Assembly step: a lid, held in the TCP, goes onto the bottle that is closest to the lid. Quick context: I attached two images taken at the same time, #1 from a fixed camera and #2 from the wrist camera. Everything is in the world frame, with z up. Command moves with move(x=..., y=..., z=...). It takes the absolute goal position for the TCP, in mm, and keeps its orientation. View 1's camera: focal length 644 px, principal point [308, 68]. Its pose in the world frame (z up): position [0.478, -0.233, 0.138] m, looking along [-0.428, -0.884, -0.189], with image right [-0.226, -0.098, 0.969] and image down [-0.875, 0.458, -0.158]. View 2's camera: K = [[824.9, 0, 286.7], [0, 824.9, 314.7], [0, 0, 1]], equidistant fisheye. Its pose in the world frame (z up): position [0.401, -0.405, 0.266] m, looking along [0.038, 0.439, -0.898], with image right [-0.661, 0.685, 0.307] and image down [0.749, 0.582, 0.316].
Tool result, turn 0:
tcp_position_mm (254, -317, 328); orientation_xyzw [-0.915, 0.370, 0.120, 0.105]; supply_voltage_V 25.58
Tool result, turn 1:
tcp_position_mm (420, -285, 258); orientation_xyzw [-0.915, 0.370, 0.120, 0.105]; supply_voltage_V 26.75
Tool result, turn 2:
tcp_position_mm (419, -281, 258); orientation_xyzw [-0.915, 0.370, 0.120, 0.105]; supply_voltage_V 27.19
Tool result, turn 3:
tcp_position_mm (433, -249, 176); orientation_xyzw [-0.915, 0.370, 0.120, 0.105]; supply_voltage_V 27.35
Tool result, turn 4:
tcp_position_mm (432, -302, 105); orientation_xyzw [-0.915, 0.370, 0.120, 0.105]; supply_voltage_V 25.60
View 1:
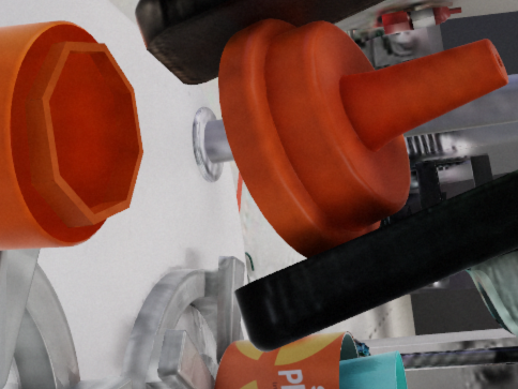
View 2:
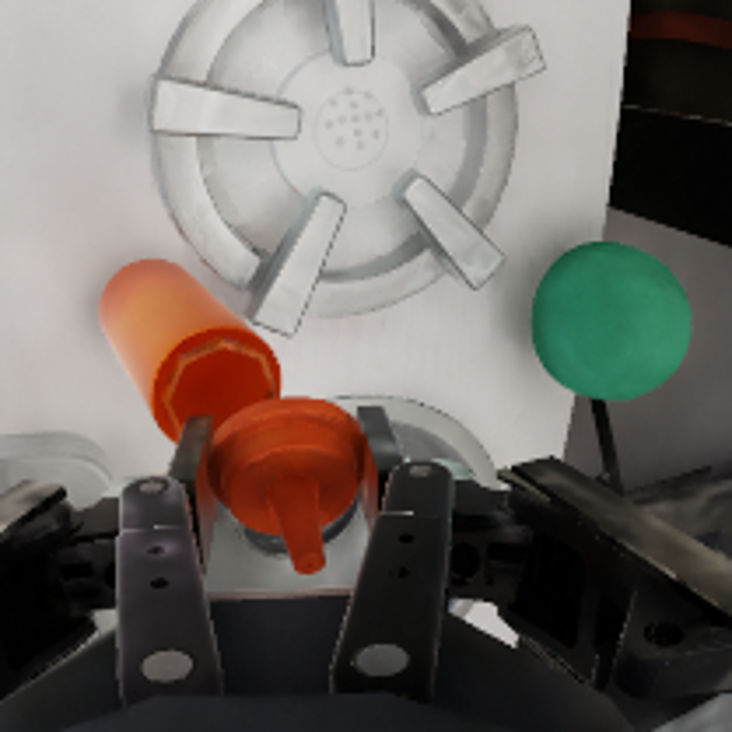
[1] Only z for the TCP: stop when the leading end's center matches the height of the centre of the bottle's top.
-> move(x=432, y=-302, z=74)
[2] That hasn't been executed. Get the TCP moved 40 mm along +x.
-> move(x=472, y=-302, z=105)
